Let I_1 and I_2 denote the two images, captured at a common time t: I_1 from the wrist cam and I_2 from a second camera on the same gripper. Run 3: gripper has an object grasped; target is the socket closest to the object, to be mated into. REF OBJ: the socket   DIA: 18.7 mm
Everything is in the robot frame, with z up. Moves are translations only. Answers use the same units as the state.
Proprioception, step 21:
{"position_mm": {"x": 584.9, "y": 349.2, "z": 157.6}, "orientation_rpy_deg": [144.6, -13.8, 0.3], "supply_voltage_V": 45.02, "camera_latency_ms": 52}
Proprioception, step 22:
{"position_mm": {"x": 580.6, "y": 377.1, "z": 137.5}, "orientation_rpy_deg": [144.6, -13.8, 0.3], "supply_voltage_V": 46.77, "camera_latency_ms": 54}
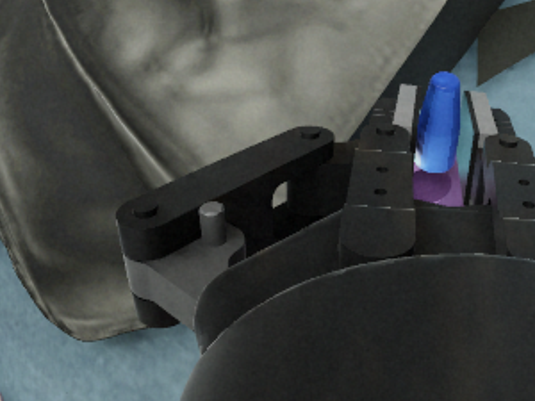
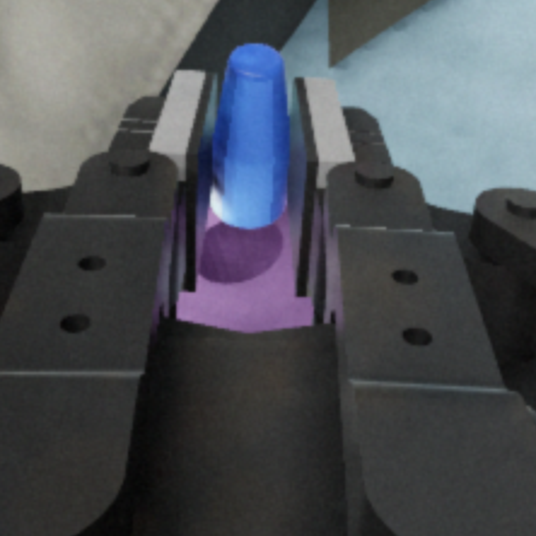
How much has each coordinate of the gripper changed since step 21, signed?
{"x": -4.3, "y": 27.9, "z": -20.1}
